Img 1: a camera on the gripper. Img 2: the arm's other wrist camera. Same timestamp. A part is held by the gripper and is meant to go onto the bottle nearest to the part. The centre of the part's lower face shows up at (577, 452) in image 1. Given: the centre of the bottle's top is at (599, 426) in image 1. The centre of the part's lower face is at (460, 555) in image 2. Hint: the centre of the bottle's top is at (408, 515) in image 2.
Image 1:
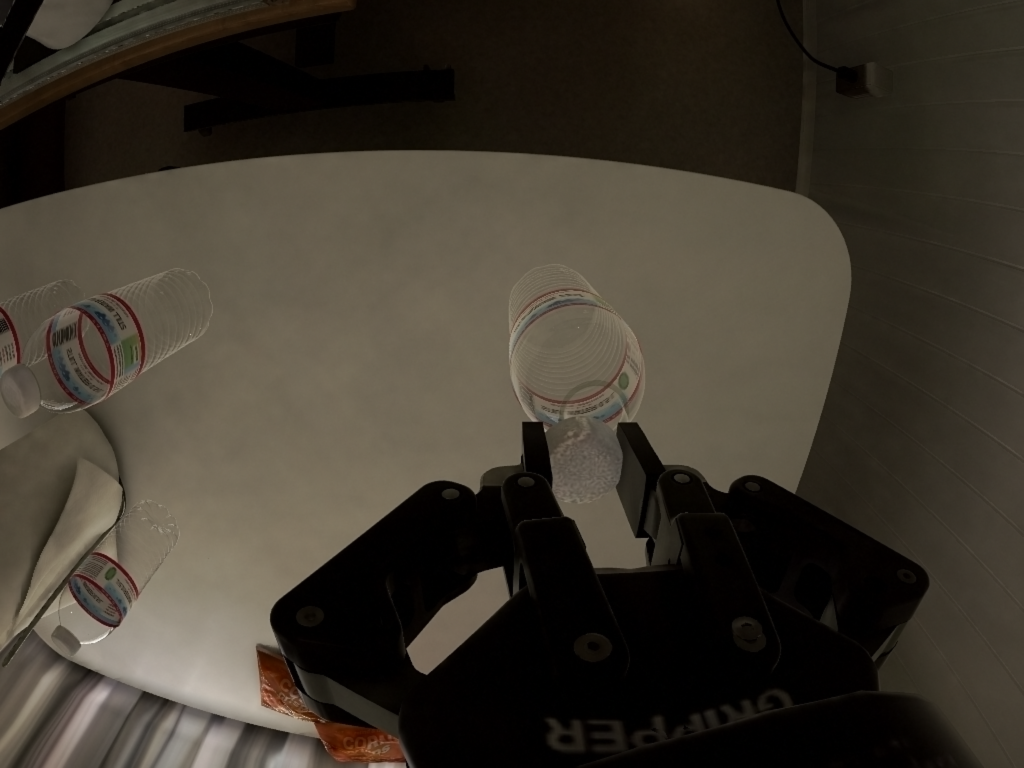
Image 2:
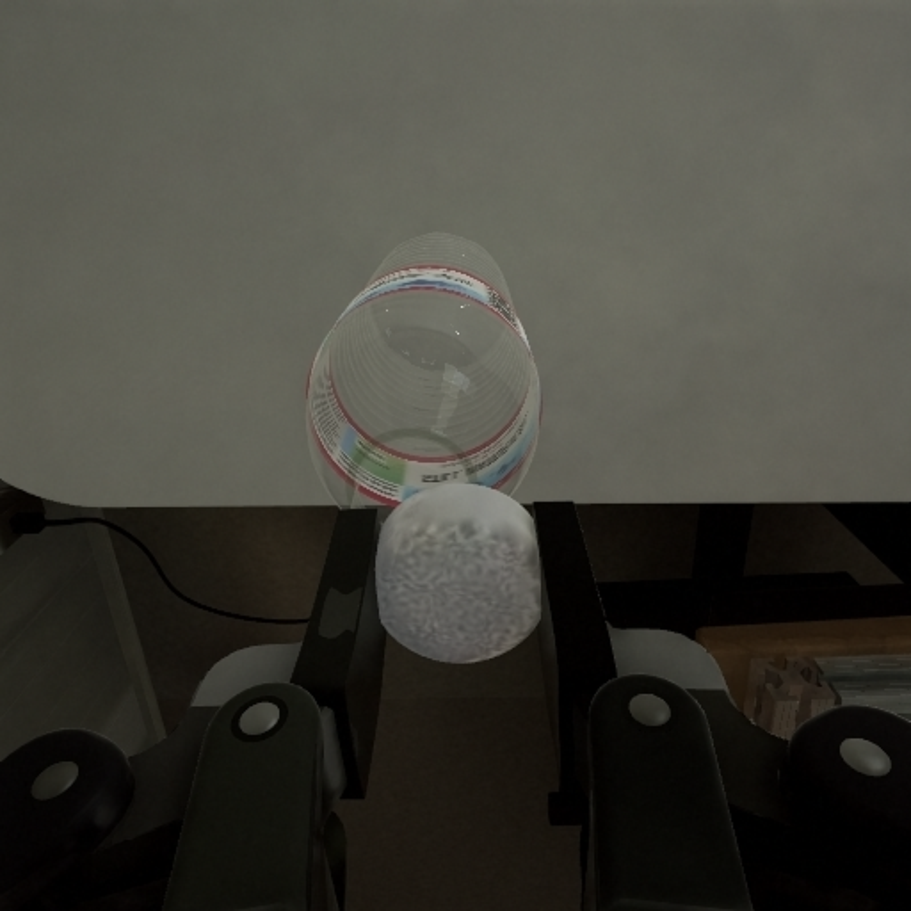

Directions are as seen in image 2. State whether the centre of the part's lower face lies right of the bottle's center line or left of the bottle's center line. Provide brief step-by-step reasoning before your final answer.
Leading end at (460, 555), bottle at (408, 515)
Gap along the axis ≈ 16.8 mm
Pushed straight on, it lands at (460, 506)
Its miss has a component of 51.3 px right
Scale that way ≈ 5.17 px/mm
Offset = 51.3 / 5.17 = 9.9 mm
So: right
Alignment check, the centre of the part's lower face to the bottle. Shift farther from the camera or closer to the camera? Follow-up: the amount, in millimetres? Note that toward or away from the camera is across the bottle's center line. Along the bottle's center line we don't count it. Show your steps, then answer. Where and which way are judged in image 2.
Image 2: leading end at (460, 555), bottle at (408, 515)
Image 1: leading end at (577, 452), bottle at (599, 426)
Let g be the gap along the axis, d the offset away from image 2's camera, and s the offset to the right in image 2
s ≈ 9.9 mm
In image 2 it looks 5.5 mm out along the axis: 0.51 g + 0.86 d - 0.06 s = 5.5
In image 1 it looks 5.8 mm out along the axis: 0.49 g - 0.74 d - 0.46 s = 5.8
Solving: g = 16.8 mm, d = -2.9 mm
So: 2.9 mm farther
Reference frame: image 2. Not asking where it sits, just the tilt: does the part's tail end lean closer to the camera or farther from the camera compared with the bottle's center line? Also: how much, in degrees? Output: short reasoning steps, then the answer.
If it were straight, the part would be seen about 34° from end-on
It's seen about 33° from end-on
Its tail end leans 34 - 33 = 1° closer to the camera, so its leading end points farther from the camera
So: 1° closer
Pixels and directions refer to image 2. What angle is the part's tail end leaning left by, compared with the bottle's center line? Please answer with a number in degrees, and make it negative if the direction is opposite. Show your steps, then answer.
Leading end at (460, 555)
10 mm back along its center line: (459, 591)
If it were straight, that would be at (459, 592)
The difference has a component of 0.3 px left
At about 6.41 px/mm, that's 0.3 / 6.41 = 0.0 mm
Its tail end leans asin(0.0 / 10) = 0° that way
So: 0
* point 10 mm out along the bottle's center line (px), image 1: (604, 439)
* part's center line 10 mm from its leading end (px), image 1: (582, 468)
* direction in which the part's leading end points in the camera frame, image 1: [-0.02, -0.39, 0.92]
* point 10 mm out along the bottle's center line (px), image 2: (404, 543)
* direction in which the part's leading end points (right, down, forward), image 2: [0.02, -0.42, 0.91]
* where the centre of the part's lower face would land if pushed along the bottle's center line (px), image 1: (571, 429)
